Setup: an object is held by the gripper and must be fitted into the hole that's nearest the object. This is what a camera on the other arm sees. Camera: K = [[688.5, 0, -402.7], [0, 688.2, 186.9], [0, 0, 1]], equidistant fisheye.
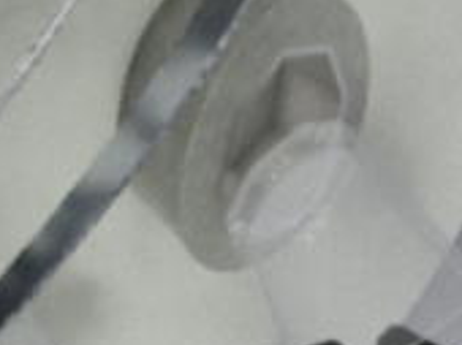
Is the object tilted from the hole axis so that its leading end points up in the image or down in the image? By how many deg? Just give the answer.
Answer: 12° up
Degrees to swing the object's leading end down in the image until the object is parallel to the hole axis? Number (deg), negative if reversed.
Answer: +12
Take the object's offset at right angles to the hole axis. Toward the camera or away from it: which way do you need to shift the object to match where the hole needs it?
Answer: Away
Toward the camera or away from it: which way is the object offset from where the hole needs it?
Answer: Toward
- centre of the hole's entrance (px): (287, 142)
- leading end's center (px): (288, 186)
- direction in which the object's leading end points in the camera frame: [0.07, -0.69, 0.72]
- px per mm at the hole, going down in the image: 2.5
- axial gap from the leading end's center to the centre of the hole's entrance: 16.9 mm
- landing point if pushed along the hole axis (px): (261, 163)
